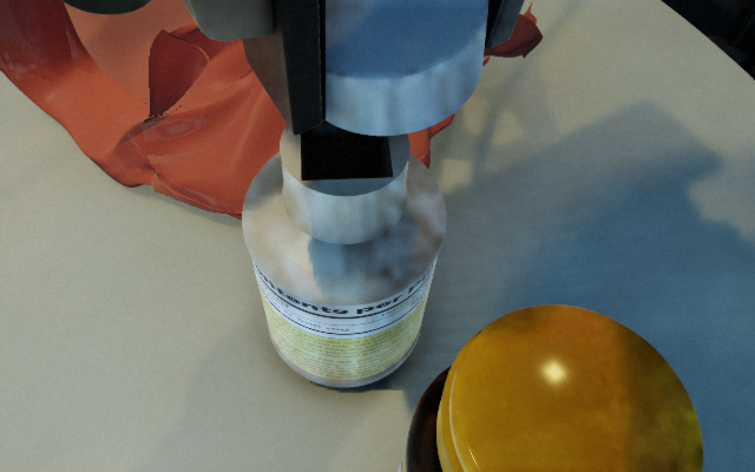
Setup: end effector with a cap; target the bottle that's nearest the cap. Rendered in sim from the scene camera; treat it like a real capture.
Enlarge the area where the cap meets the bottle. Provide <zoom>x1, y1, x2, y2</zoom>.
<zoom>210, 0, 520, 310</zoom>
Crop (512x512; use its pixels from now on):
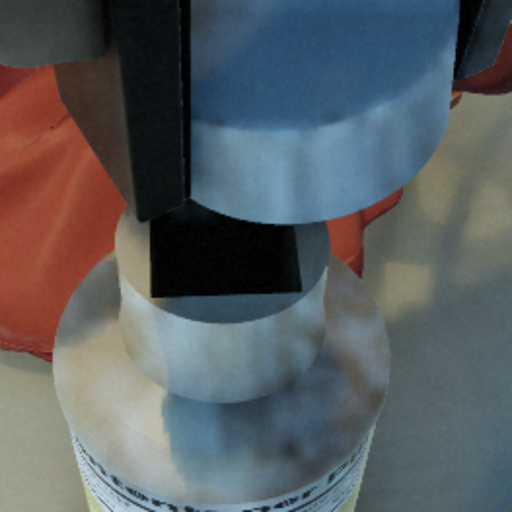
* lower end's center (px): [294, 100]
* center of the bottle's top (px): [223, 239]
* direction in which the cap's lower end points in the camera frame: [0.09, 0.47, 0.88]
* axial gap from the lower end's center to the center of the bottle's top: 0.0217 m
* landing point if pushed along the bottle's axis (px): [285, 219]

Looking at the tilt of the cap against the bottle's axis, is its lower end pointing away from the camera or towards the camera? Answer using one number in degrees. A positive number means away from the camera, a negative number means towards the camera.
6.2

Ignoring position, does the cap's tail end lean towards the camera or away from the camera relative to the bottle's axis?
towards

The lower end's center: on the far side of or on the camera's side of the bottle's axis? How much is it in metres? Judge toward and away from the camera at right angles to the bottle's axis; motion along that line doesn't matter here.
far side, 0.0043 m

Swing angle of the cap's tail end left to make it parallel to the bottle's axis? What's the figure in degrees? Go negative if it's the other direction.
-7.5

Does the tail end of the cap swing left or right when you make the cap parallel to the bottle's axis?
right
